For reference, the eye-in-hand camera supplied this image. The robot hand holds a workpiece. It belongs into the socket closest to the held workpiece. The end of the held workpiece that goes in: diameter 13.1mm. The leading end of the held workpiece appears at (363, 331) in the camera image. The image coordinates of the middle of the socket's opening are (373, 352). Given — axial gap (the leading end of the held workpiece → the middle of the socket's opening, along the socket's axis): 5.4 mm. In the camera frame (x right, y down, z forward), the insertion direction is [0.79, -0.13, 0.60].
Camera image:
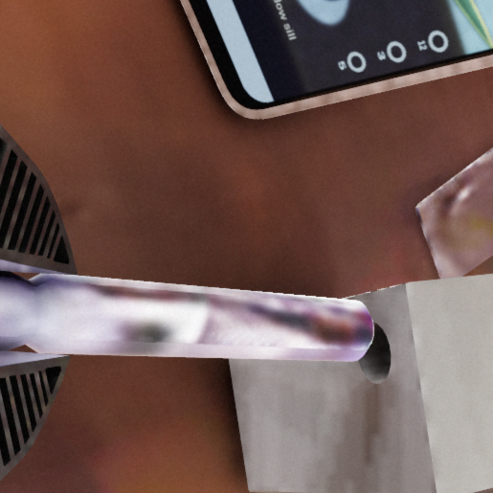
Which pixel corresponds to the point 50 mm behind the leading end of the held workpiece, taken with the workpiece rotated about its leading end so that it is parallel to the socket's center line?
(135, 361)
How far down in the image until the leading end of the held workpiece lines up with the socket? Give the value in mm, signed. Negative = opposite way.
4.9
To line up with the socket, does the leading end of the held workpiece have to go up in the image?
No
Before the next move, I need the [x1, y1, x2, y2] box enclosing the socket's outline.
[356, 321, 391, 383]
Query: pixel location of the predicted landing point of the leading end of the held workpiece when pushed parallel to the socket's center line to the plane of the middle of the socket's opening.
(384, 328)
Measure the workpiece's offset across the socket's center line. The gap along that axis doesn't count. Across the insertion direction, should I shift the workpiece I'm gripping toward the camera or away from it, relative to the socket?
I should shift it away from the camera.
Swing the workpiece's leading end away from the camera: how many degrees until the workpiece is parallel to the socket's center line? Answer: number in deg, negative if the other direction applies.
-4
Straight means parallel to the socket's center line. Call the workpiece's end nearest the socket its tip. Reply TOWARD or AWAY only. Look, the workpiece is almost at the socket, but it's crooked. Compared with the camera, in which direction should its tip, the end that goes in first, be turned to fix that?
TOWARD
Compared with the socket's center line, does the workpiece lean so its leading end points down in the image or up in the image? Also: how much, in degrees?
Down, 9°
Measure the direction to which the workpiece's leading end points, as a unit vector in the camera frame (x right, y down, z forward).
[0.76, 0.03, 0.65]
